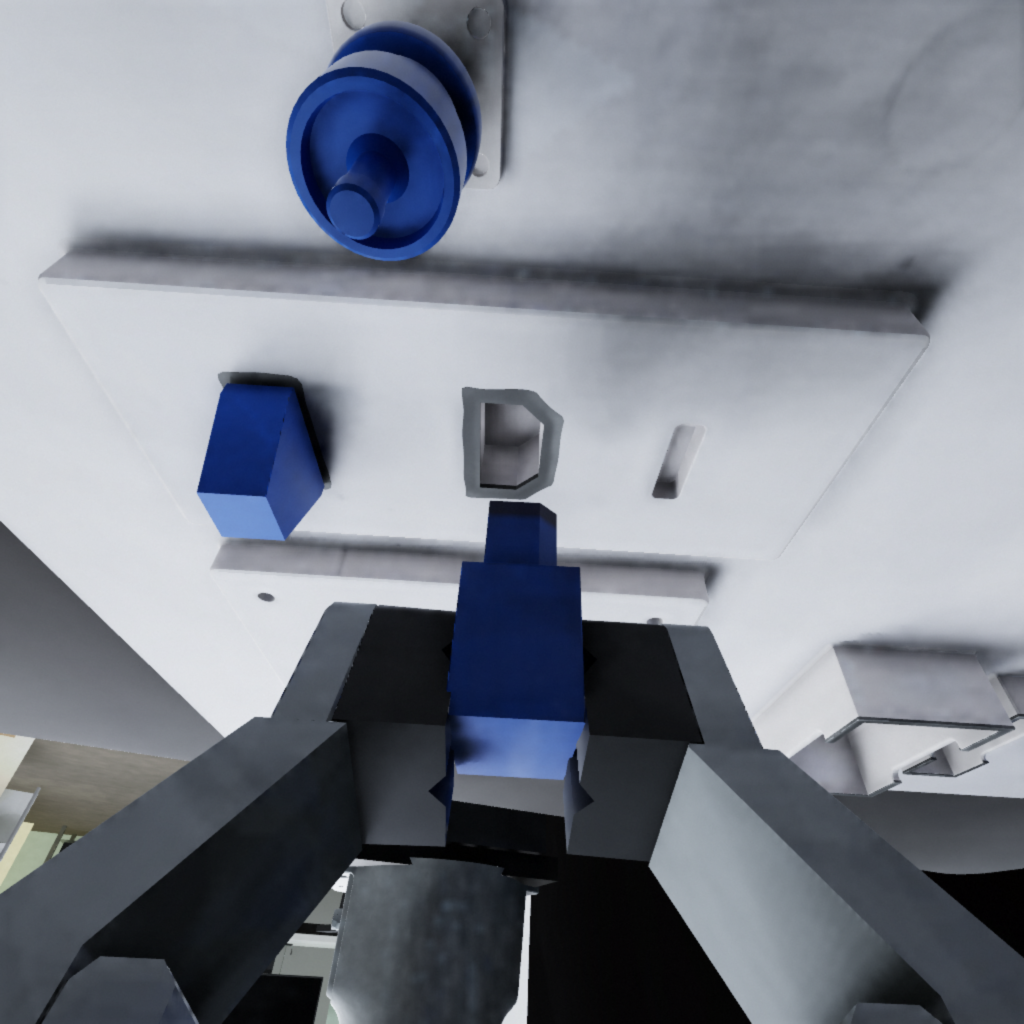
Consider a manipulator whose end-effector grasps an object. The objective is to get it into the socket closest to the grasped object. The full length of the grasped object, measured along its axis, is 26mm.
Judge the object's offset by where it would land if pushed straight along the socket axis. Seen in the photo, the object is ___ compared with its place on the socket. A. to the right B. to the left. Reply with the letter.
A
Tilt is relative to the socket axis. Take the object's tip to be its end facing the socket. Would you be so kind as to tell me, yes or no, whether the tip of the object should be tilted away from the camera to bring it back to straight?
Yes
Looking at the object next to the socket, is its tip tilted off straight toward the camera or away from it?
Its tip is tilted off toward the camera.
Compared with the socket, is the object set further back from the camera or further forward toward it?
Further forward
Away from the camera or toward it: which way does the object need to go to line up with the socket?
away
